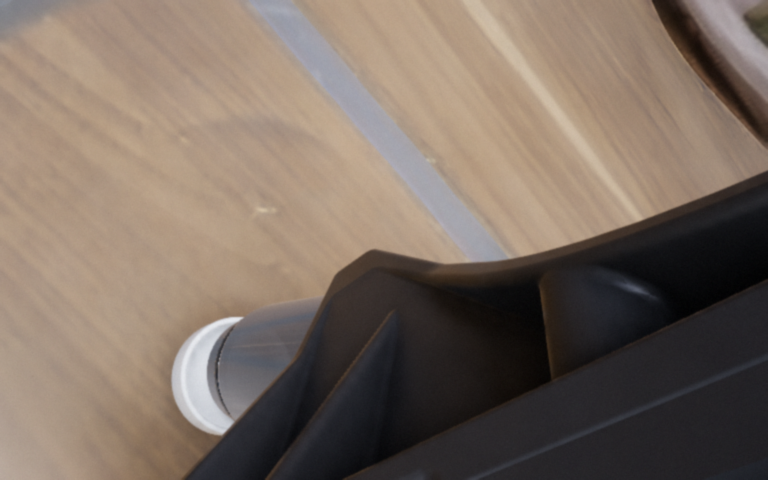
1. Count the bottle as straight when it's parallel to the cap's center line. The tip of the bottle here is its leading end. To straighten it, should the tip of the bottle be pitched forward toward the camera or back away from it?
The tip should be pitched back away from the camera.
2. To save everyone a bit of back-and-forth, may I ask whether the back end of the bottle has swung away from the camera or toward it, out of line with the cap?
Away
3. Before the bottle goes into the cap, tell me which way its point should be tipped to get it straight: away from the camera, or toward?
Away
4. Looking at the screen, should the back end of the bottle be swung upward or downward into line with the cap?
upward
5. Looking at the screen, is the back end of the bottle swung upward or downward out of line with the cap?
downward
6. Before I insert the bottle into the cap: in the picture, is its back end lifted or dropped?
Dropped
